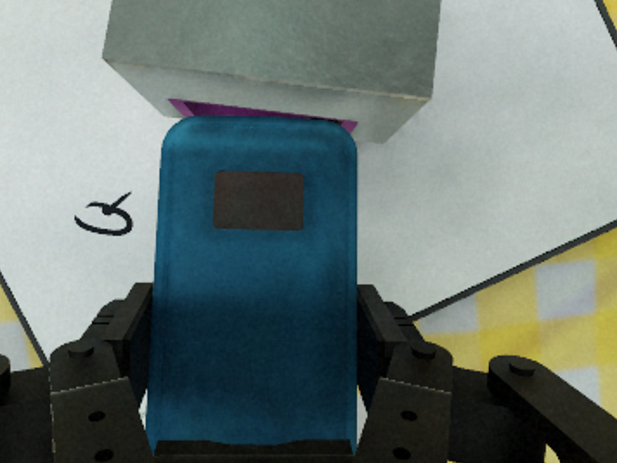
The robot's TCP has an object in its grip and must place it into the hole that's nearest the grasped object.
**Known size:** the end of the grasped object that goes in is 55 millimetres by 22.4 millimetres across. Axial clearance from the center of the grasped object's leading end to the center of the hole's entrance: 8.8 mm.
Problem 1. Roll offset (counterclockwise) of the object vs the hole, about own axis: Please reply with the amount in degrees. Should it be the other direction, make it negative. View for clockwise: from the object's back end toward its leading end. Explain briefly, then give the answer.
Across its leading end, its midline runs from (188, 120) to (332, 126)
Matched to the hole, that would run from (189, 122) to (333, 124)
So it's rolled about 4° clockwise
=> -4
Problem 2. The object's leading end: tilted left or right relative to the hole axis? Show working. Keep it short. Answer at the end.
Leading end at (260, 123)
50 mm back along its center line: (255, 294)
If it were straight, that would be at (237, 292)
The difference has a component of 18.2 px right
At about 3.49 px/mm, that's 18.2 / 3.49 = 5.2 mm
Its back end leans asin(5.2 / 50) = 6° that way, so its leading end points left
=> left
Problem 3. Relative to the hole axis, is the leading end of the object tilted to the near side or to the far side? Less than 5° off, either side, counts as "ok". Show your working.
If it were straight, the object would be seen about 78° from end-on
It's seen about 78° from end-on
Its back end leans 78 - 78 = 0°
=> ok
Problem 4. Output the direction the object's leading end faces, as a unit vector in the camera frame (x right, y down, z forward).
[0.02, -0.99, 0.14]
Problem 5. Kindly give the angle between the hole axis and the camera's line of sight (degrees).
78°
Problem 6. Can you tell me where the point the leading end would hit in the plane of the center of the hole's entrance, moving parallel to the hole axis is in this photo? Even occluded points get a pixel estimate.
(264, 95)
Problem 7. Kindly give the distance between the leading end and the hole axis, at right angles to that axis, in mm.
32.9 mm
